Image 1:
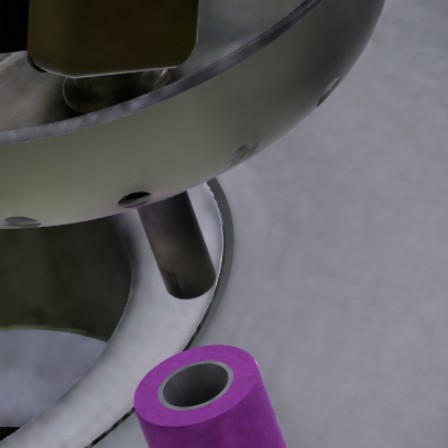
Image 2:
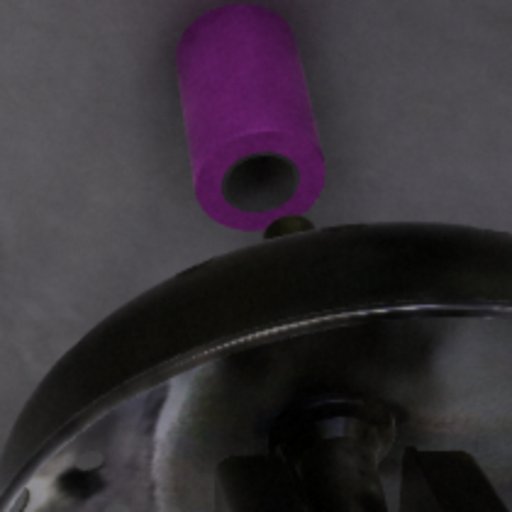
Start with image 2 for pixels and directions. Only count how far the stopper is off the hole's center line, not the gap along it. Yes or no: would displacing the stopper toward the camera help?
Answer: No
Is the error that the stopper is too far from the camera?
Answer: No
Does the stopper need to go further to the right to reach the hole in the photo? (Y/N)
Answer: N
